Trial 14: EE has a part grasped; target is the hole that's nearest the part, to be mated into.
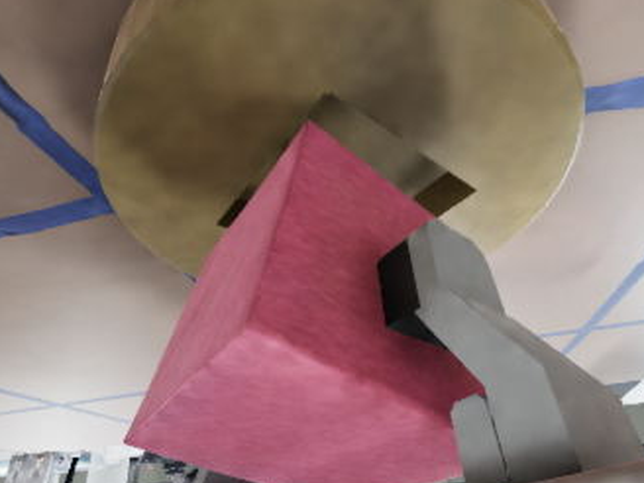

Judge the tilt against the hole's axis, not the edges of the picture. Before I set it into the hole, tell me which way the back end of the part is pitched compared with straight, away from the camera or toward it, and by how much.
Toward the camera by 15°
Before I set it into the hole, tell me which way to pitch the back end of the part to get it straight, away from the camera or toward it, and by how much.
Away from the camera by 15°
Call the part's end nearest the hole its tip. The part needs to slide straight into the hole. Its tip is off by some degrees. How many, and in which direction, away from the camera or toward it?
15 degrees, away from the camera.
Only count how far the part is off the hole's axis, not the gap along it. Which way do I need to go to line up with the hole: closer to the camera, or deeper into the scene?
Deeper into the scene.
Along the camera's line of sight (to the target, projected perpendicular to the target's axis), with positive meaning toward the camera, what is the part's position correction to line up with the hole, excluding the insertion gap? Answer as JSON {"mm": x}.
{"mm": -3.6}
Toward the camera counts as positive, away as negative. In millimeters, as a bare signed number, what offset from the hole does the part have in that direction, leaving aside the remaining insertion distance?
3.6
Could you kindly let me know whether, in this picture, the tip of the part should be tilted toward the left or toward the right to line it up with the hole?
The tip should be tilted toward the left.
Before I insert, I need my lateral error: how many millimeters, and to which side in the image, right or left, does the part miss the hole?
4.4 mm, left
